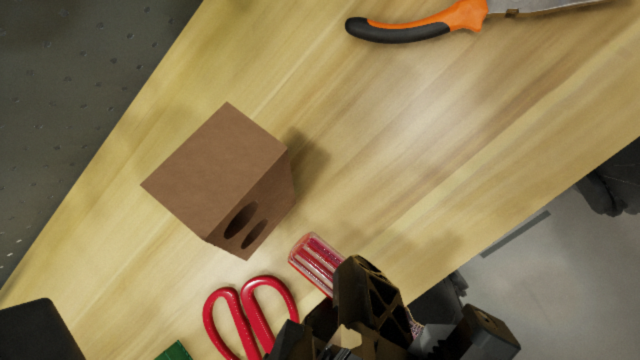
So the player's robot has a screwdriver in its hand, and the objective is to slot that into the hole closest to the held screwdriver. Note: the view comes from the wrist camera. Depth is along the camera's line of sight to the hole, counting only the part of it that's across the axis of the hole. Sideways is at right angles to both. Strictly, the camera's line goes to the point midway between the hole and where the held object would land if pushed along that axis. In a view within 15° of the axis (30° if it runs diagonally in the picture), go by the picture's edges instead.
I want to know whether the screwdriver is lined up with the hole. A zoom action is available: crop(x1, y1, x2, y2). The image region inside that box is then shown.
crop(180, 150, 340, 310)
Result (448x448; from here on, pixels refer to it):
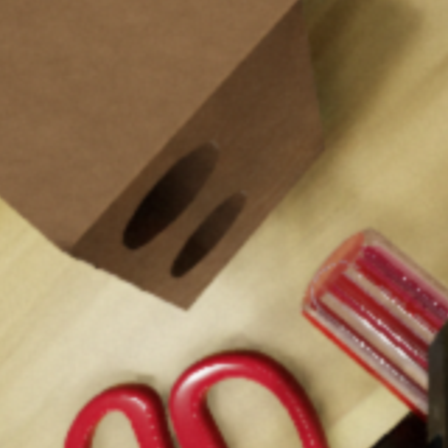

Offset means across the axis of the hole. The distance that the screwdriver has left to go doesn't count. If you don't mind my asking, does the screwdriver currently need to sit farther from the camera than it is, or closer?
closer

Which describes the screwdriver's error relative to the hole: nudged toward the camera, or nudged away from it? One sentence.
It's nudged away from the camera.

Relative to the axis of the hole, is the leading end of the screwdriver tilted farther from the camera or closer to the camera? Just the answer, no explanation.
Farther

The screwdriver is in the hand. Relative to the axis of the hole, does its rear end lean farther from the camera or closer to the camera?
Closer

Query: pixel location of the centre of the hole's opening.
(173, 195)

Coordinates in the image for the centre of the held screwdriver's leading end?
(331, 265)

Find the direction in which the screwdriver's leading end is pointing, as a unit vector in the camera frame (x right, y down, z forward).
[-0.77, -0.56, 0.30]

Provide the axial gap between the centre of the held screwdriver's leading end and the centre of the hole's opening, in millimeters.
32.3 mm

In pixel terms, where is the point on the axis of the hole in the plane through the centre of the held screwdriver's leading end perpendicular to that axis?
(300, 301)
